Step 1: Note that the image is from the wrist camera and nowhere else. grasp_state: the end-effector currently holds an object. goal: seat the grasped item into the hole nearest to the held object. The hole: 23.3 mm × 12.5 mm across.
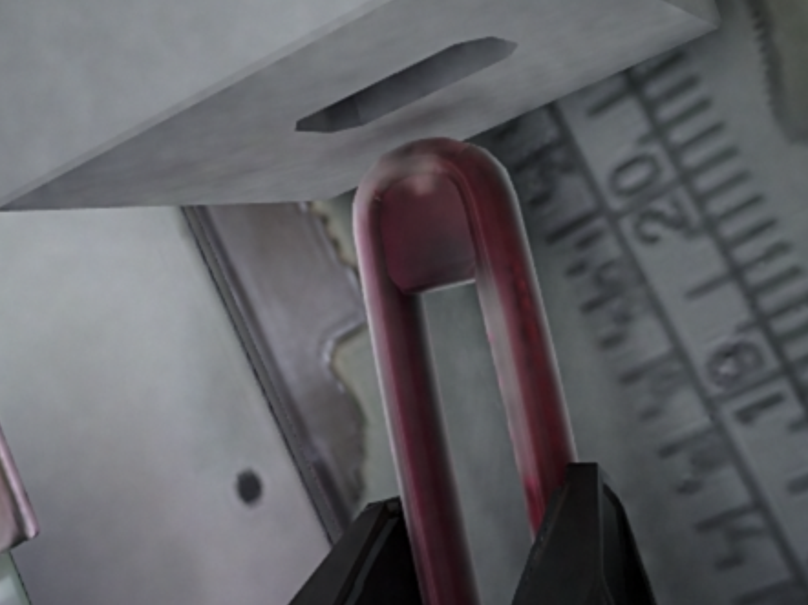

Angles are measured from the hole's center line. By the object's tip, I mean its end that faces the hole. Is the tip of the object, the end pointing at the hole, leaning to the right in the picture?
Yes
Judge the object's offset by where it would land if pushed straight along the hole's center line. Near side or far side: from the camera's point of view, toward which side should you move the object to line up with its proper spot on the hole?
Near side
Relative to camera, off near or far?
Far
